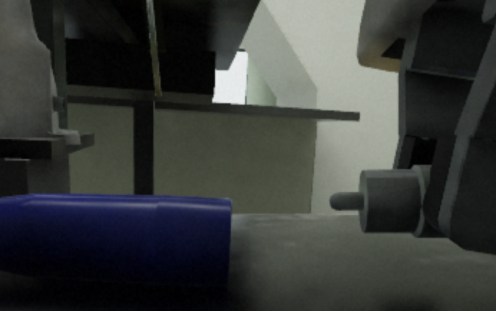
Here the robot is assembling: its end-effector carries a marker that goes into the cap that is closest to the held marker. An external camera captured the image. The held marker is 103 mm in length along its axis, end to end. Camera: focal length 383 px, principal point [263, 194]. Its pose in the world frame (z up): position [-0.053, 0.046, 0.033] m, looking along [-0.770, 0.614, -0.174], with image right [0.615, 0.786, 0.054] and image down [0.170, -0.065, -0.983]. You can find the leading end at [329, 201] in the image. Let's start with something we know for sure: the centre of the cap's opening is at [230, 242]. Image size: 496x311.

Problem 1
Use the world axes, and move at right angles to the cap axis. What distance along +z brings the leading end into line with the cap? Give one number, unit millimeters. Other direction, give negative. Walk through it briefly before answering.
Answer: Move down in the image ≈ 9.6 mm, along [0.19, -0.14, -0.97]
Move farther from the camera ≈ -4.0 mm, along [-0.81, 0.54, -0.24]
z: 9.6 × -0.97 + -4.0 × -0.24 = -8.4 mm
Answer: -8.4

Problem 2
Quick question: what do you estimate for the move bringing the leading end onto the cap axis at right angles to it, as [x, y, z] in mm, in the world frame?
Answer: [5.1, -3.5, -8.3]

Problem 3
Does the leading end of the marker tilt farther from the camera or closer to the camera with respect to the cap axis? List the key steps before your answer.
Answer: Leading end at [329, 201]
10 mm back along its center line: [375, 201]
If it were straight, that would be at [372, 203]
The difference has a component of 3.3 px closer to the camera
At about 1.69 px/mm, that's 3.3 / 1.69 = 2.0 mm
Its tail end leans asin(2.0 / 10) = 12° that way, so its leading end points farther from the camera
Answer: Farther

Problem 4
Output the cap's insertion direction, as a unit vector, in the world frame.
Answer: [-0.56, -0.83, 0.01]

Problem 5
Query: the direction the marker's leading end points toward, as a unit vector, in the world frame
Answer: [-0.69, -0.72, -0.08]

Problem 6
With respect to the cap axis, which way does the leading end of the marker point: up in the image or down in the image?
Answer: Down

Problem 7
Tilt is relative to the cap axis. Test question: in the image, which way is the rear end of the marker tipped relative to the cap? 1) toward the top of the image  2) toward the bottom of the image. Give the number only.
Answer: 1

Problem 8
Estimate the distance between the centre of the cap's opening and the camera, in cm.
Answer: 8.0 cm

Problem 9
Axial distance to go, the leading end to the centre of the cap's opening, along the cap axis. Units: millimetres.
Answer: 21.5 mm

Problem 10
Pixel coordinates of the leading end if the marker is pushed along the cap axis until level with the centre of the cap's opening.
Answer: [232, 196]

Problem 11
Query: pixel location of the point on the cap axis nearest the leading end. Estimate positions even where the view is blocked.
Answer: [332, 246]
